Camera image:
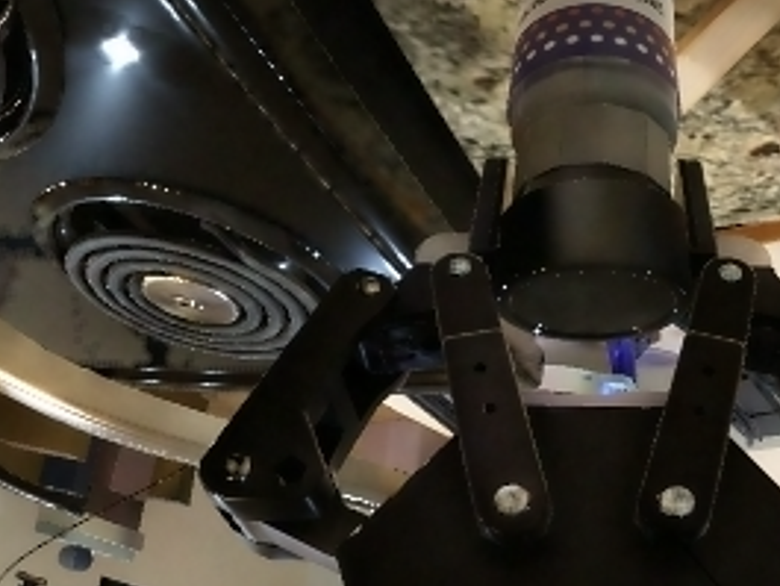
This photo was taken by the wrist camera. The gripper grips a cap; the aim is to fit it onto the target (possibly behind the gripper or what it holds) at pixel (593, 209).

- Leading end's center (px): (595, 227)
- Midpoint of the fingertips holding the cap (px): (593, 183)
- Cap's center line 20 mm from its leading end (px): (593, 304)
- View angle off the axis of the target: 57°
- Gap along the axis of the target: 6 mm
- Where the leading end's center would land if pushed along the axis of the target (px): (595, 206)

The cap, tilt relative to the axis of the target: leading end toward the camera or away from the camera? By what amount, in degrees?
Toward, 2°

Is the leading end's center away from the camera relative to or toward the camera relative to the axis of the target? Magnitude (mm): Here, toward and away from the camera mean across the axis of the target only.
Toward, 2 mm
